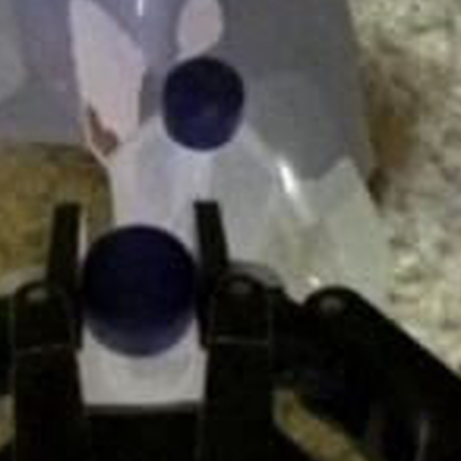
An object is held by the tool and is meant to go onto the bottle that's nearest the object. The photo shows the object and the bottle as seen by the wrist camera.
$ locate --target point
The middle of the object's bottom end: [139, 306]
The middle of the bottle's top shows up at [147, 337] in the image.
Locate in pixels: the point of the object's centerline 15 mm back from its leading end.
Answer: [137, 279]

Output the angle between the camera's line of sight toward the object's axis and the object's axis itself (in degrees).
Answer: 27

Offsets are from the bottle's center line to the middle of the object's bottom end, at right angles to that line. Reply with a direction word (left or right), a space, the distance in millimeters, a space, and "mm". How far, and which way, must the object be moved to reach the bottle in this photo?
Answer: right 2 mm

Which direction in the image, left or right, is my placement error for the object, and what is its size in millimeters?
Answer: Left, 2 mm

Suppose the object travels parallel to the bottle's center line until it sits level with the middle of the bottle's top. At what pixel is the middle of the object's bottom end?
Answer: [140, 337]

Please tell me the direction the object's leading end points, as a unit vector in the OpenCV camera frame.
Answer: [-0.01, 0.50, 0.87]

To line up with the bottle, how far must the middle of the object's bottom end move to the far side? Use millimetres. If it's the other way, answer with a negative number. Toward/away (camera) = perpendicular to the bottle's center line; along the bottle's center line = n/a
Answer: 0

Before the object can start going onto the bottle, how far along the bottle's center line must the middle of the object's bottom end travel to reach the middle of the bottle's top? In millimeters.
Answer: Can't tell exactly at this size: roughly 22 to 44 mm. A closer look would settle it.
